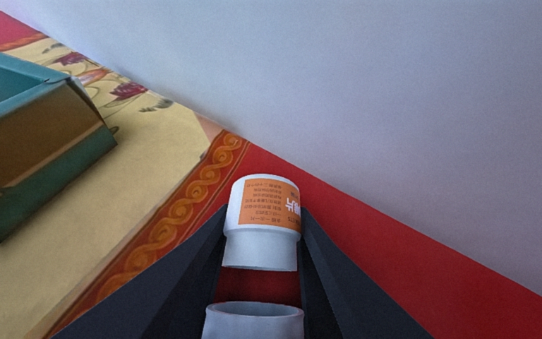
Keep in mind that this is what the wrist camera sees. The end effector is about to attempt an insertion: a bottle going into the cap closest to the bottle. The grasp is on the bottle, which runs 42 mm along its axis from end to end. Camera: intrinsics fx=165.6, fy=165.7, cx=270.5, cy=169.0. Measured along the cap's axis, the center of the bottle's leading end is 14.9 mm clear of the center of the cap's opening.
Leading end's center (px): (259, 268)
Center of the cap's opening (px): (255, 307)
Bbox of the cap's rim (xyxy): [211, 301, 298, 316]
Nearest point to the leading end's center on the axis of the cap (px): (258, 268)
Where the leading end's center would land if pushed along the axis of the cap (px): (256, 308)
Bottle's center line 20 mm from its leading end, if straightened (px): (262, 226)

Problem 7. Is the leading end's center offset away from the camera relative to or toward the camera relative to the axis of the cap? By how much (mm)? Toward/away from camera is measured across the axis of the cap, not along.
Unclear from this view: somewhere between 11 mm toward and 2 mm away. A closer look or another angle would help.

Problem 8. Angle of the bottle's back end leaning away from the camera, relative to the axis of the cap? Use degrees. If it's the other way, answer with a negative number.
0
